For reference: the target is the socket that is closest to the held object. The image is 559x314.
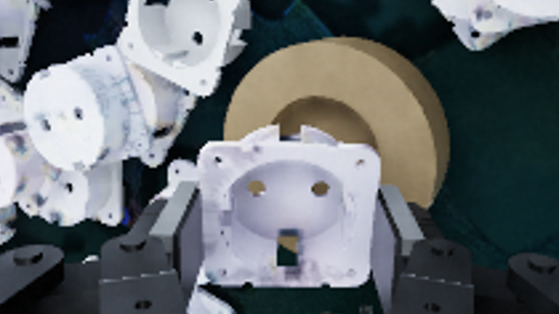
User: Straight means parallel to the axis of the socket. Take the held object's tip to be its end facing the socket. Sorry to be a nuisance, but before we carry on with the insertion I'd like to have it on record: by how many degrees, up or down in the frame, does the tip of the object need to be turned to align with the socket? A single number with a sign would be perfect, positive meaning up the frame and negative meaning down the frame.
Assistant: -10°
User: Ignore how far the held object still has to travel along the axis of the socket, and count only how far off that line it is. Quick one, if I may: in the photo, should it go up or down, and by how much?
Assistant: Up, 2 mm
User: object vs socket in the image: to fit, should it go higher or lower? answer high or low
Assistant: high
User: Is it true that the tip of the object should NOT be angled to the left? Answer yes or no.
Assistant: yes
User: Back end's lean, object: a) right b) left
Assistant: a
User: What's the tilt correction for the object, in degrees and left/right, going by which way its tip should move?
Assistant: 25° right
